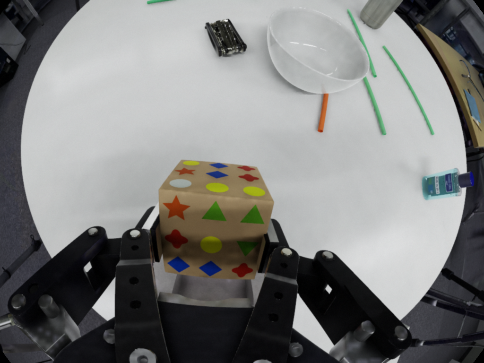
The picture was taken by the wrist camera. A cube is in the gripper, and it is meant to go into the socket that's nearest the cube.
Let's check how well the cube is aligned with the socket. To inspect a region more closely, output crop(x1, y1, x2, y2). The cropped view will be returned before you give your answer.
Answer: crop(90, 130, 310, 350)
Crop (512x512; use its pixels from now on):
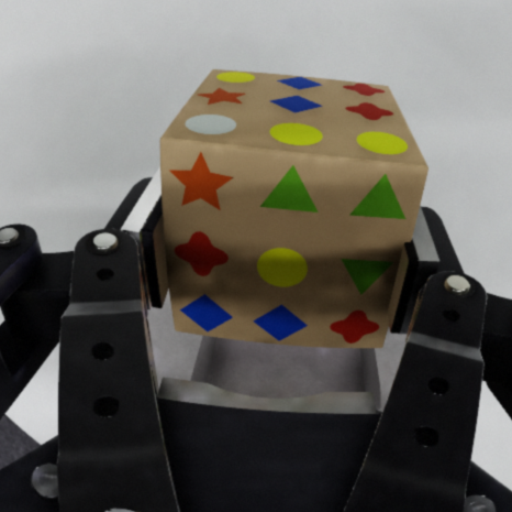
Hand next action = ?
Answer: Swing the cube's back end 5.1 degrees farther from the camera, pivoting on its leading end. Shift the cube 2 mm right. Then guide it straight in.
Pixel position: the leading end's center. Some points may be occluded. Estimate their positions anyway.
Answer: (284, 279)
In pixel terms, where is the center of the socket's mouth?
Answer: (288, 342)
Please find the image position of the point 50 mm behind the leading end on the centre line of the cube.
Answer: (293, 122)
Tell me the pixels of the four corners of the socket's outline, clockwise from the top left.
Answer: (217, 284), (366, 296), (384, 410), (185, 396)
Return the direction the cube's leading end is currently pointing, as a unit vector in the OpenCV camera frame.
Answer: [-0.11, 0.93, 0.35]
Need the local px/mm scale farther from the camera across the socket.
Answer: 2.0
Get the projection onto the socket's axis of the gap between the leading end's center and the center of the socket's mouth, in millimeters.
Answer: 26 mm
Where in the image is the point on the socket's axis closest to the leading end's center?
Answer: (292, 279)
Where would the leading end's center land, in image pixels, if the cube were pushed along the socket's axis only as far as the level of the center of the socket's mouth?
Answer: (281, 342)
